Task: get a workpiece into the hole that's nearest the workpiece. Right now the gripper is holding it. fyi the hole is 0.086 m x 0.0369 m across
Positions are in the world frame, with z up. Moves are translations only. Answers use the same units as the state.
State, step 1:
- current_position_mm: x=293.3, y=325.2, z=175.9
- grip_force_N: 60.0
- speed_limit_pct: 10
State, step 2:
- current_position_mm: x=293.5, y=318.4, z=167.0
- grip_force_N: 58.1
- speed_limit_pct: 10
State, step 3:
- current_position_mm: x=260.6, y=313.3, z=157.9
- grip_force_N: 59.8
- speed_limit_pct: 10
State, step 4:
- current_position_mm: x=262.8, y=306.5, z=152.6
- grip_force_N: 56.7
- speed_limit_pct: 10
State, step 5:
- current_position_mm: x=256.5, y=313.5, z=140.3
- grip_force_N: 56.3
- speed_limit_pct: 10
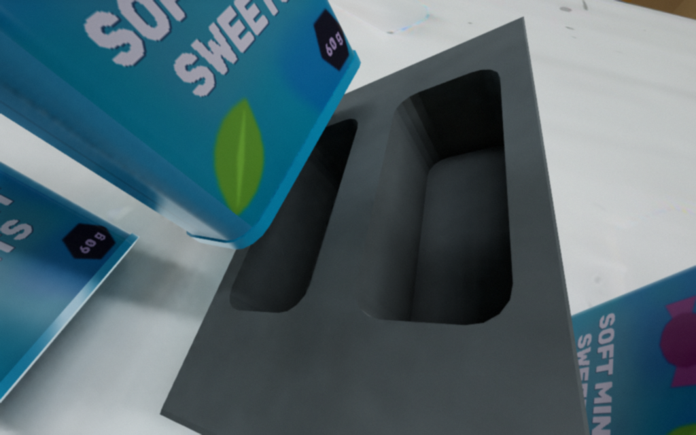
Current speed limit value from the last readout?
10%
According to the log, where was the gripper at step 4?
x=262.8, y=306.5, z=152.6
